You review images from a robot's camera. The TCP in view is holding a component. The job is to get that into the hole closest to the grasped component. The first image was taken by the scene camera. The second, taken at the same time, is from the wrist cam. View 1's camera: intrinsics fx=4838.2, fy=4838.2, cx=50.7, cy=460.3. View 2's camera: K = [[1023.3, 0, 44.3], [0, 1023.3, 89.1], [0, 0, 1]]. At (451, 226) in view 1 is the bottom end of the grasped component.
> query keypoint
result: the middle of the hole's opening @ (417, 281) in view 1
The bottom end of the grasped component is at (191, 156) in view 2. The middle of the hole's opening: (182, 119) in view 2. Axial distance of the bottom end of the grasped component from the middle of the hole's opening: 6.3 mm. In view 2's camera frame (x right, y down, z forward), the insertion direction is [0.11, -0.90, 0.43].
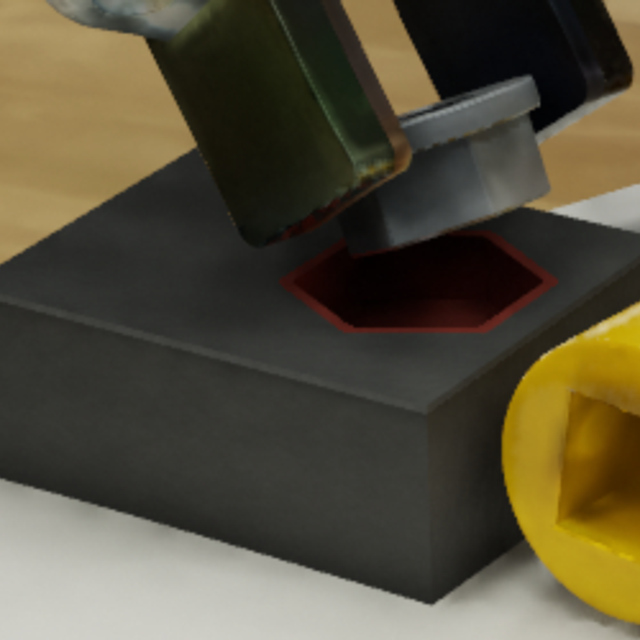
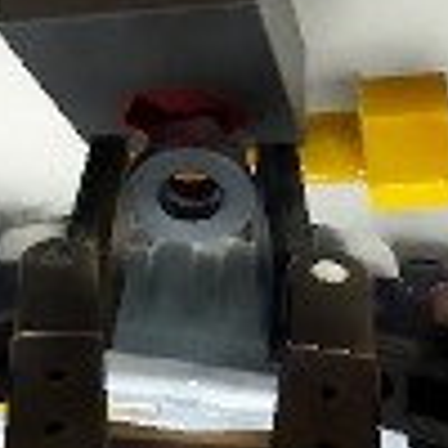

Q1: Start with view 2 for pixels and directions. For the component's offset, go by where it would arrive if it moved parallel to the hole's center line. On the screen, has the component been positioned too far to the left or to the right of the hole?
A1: It has been positioned too far to the right.
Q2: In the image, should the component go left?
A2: Yes
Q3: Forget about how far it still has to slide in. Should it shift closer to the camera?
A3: Yes
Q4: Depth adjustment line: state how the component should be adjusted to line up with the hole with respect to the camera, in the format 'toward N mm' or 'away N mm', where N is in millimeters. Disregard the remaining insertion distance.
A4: toward 3 mm
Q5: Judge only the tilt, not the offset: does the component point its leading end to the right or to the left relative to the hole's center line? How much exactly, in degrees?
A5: left, 0.9°
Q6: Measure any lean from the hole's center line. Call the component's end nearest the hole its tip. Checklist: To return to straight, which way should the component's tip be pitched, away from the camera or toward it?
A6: The tip should be pitched 26.7° toward the camera.
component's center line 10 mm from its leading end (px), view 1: (420, 130)
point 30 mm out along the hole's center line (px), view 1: (409, 2)
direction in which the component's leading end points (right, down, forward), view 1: [0.32, 0.94, 0.07]
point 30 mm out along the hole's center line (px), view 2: (174, 269)
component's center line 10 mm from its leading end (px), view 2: (190, 191)
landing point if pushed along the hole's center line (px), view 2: (192, 126)
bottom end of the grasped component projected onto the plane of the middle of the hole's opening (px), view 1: (453, 284)
